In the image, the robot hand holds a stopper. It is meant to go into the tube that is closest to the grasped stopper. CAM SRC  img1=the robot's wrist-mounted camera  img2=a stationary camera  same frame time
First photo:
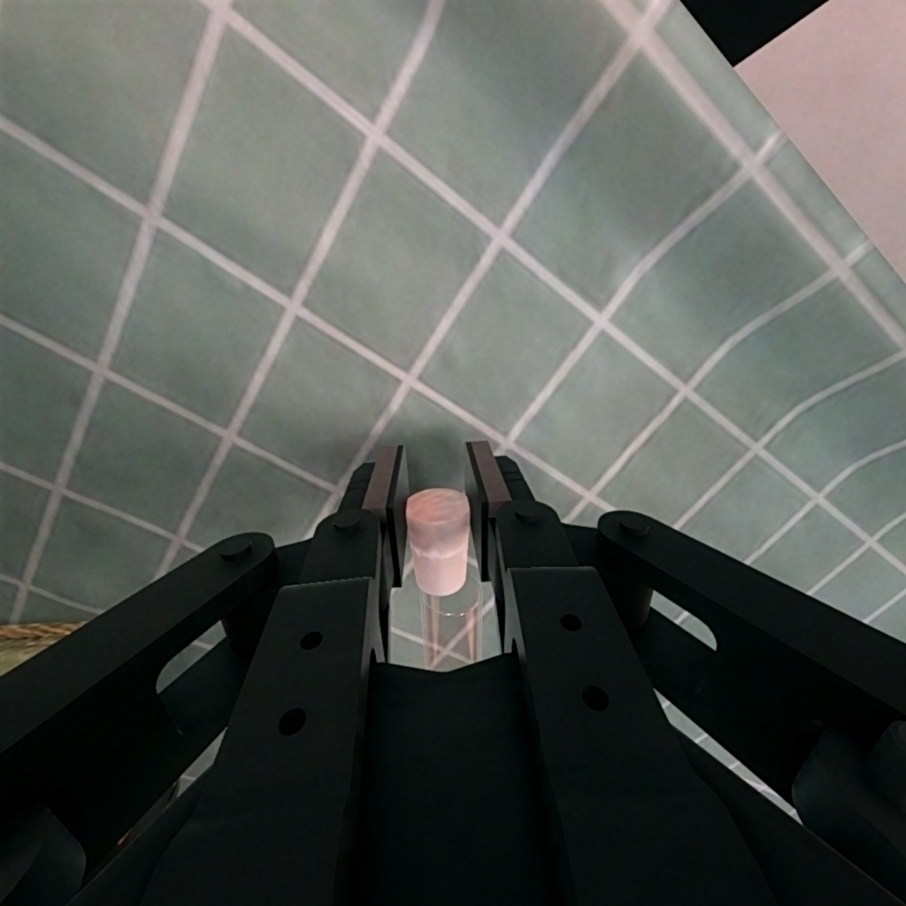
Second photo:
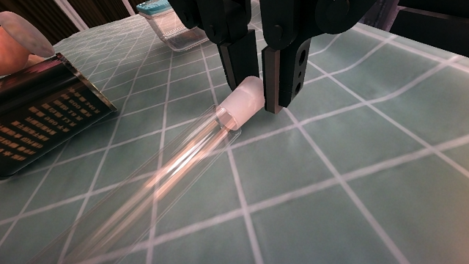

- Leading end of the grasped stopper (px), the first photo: (440, 578)
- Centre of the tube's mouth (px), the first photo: (451, 590)
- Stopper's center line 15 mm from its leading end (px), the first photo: (439, 540)
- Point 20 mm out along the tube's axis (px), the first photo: (449, 538)
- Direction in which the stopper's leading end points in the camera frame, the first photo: [0.02, 0.91, 0.41]
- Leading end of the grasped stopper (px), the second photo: (226, 119)
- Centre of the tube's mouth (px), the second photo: (225, 120)
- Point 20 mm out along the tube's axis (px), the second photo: (249, 97)
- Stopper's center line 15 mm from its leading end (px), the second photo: (243, 103)
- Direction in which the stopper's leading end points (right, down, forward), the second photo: [-0.64, 0.66, -0.40]
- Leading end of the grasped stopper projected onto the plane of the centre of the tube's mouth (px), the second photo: (223, 122)
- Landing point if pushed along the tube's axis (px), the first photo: (441, 584)

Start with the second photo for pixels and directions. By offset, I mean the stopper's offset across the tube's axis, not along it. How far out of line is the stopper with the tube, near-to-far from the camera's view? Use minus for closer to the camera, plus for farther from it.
+4.4 mm
